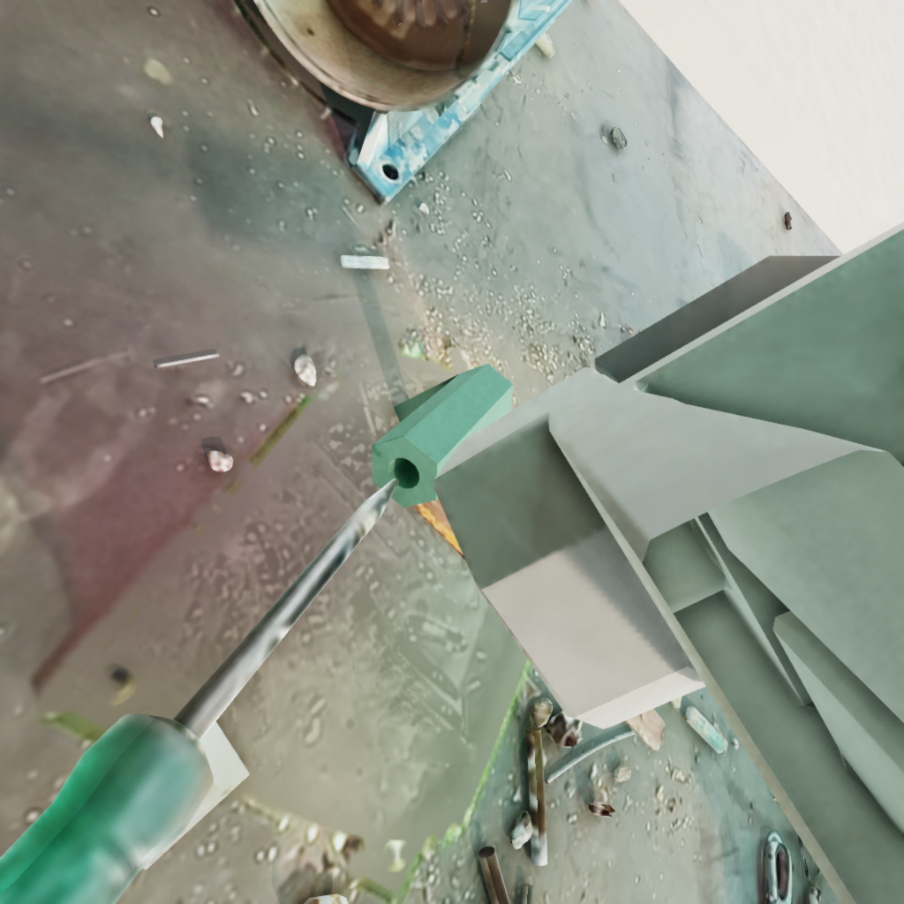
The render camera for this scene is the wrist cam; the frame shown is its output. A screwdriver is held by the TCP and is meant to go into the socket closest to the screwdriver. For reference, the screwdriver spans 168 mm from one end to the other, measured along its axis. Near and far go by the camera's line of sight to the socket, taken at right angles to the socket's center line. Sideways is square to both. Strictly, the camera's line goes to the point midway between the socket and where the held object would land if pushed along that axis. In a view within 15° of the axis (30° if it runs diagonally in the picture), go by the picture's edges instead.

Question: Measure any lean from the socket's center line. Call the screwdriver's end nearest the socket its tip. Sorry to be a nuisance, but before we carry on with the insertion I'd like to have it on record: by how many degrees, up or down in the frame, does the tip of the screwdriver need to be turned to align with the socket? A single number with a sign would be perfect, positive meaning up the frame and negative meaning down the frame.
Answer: -3.6°

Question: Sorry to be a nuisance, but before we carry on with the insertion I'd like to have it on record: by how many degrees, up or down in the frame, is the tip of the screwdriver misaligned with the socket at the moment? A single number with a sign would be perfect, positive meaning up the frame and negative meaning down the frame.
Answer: +3.6°

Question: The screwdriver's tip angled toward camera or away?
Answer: away

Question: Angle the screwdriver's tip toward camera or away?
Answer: toward

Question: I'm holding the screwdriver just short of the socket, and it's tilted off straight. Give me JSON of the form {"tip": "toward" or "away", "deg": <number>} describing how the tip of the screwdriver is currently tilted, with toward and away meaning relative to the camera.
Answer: {"tip": "away", "deg": 2.8}
